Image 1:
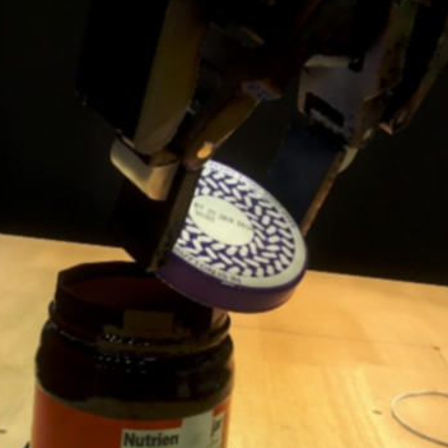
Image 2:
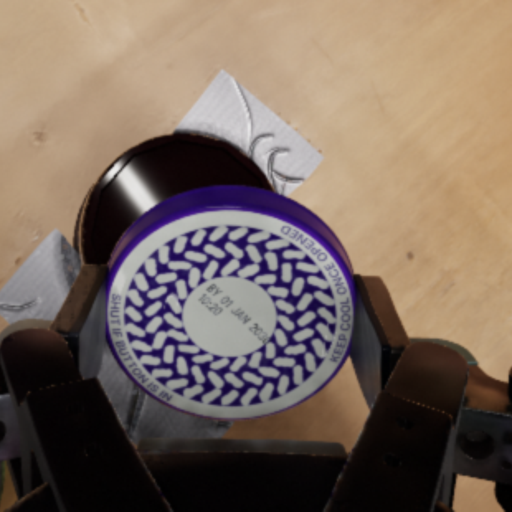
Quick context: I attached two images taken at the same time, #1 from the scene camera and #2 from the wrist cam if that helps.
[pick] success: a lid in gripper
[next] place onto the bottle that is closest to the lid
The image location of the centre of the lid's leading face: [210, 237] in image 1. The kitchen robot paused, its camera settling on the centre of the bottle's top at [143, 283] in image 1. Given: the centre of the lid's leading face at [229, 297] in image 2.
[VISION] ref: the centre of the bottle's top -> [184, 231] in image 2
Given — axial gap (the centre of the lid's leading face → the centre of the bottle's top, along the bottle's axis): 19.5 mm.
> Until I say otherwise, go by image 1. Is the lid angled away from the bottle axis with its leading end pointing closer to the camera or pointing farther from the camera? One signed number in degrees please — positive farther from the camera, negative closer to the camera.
26

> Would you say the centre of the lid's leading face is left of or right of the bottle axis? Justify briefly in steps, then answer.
Leading end at [210, 237], bottle at [143, 283]
Gap along the axis ≈ 19.5 mm
Pushed straight on, it lands at [204, 293]
Its miss has a component of 61.4 px right
Scale that way ≈ 2.9 px/mm
Offset = 61.4 / 2.9 = 21.2 mm
=> right

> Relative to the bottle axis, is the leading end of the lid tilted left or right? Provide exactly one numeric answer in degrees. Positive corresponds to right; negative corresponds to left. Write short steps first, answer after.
Leading end at [210, 237]
10 mm back along its center line: [223, 216]
If it were straight, that would be at [213, 208]
The difference has a component of 10.1 px right
At about 3.01 px/mm, that's 10.1 / 3.01 = 3.4 mm
Its upper end leans asin(3.4 / 10) = 20° that way, so its leading end points left
=> -20

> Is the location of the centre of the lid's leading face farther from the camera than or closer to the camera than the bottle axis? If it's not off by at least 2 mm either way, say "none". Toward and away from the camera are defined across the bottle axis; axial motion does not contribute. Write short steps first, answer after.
Leading end at [210, 237], bottle at [143, 283]
Gap along the axis ≈ 19.5 mm
Pushed straight on, it lands at [204, 293]
Its miss has a component of 3.2 px closer to the camera
Scale that way ≈ 0.83 px/mm
Offset = 3.2 / 0.83 = 3.9 mm
=> closer
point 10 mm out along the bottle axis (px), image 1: [145, 255]
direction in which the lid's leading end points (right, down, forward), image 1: [-0.43, 0.69, 0.58]
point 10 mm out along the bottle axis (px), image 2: [185, 229]
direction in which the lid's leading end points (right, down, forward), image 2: [0.04, -0.33, 0.94]
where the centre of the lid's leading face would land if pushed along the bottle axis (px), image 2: [222, 294]

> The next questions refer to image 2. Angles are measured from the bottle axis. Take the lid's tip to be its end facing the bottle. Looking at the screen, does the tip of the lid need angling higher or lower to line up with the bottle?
Lower

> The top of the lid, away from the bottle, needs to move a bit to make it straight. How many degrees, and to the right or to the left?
5° to the right

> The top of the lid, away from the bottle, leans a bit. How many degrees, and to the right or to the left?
5° to the left

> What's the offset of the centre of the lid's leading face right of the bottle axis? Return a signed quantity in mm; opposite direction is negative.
11.3

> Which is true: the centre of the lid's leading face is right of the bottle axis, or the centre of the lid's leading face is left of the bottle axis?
right
